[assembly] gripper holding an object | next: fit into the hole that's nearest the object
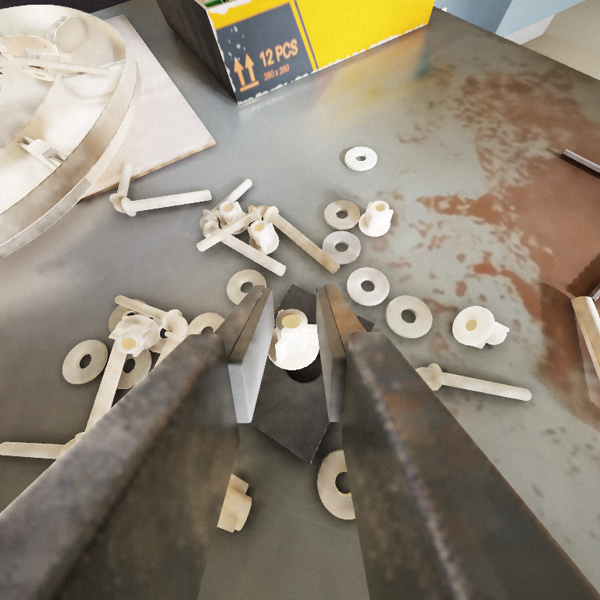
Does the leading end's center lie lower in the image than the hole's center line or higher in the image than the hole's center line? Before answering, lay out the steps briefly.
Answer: Leading end at [292, 345], hole at [303, 359]
Gap along the axis ≈ 26.4 mm
Pushed straight in, it lands at [297, 353]
Its miss has a component of 6.1 px up in the image
Scale that way ≈ 1.82 px/mm
Offset = 6.1 / 1.82 = 3.4 mm
Final answer: higher

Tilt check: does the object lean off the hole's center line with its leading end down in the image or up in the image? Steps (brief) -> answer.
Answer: Leading end at [292, 345]
10 mm back along its center line: [292, 332]
If it were straight, that would be at [290, 341]
The difference has a component of 8.9 px up in the image
At about 2.38 px/mm, that's 8.9 / 2.38 = 3.7 mm
Its tail end leans asin(3.7 / 10) = 22° that way, so its leading end points down in the image
Final answer: down

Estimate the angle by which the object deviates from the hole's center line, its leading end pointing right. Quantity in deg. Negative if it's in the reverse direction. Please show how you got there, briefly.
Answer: Leading end at [292, 345]
10 mm back along its center line: [292, 332]
If it were straight, that would be at [290, 341]
The difference has a component of 1.4 px right
At about 2.38 px/mm, that's 1.4 / 2.38 = 0.6 mm
Its tail end leans asin(0.6 / 10) = 3° that way, so its leading end points left
Final answer: -3

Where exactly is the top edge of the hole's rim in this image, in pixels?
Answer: [303, 337]

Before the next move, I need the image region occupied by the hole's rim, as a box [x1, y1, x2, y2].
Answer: [281, 337, 325, 383]

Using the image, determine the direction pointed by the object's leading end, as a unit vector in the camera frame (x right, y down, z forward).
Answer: [0.01, 0.69, 0.72]
